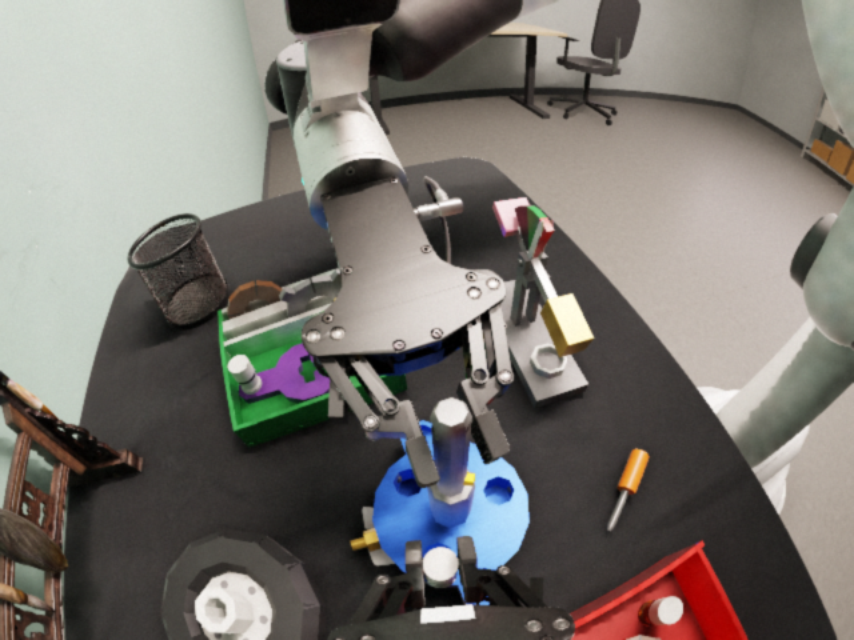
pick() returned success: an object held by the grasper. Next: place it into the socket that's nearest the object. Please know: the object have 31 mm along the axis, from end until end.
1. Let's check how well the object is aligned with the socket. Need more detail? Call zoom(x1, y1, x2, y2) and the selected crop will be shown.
zoom(370, 500, 510, 640)
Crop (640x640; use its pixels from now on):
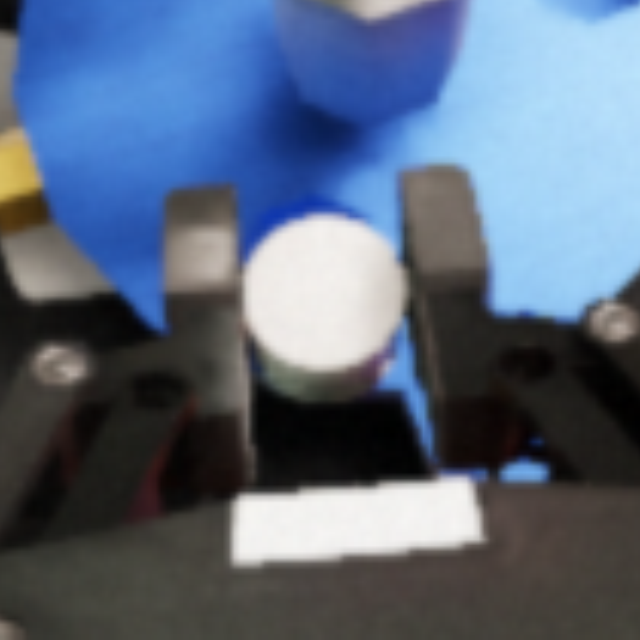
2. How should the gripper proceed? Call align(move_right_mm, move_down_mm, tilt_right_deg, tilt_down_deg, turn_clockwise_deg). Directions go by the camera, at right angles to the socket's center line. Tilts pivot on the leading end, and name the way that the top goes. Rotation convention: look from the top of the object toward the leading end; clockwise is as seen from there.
align(-2.0, -11.4, -1, 3, 0)
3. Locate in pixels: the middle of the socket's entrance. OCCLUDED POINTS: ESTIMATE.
[311, 265]
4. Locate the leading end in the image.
[326, 336]
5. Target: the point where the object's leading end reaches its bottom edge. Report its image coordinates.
[326, 404]
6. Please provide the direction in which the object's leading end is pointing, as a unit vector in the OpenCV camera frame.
[0.04, 0.72, 0.70]
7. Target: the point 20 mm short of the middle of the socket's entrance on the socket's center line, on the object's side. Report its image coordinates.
[307, 242]
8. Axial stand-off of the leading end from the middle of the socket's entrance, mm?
Hard to tell when looking along the axis: roughly 4 to 30 mm. A side view would help.
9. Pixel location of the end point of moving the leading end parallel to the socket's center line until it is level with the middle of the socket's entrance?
[328, 346]
